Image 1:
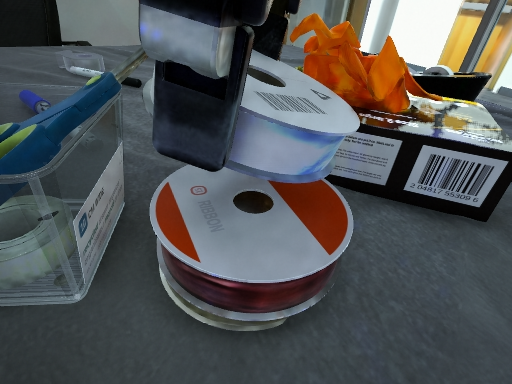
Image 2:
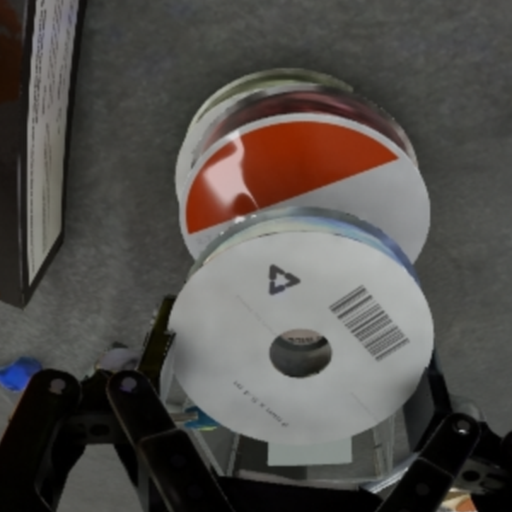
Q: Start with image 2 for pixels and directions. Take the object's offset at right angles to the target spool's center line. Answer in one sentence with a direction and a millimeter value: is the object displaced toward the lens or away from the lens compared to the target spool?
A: It is displaced 6 mm away from the lens.
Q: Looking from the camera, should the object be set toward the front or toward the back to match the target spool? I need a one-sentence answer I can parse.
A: It should be set toward the front.
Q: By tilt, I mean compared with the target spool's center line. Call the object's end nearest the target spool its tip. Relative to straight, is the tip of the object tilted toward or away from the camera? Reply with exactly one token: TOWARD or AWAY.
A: AWAY
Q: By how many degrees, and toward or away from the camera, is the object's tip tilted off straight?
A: 16 degrees, away from the camera.
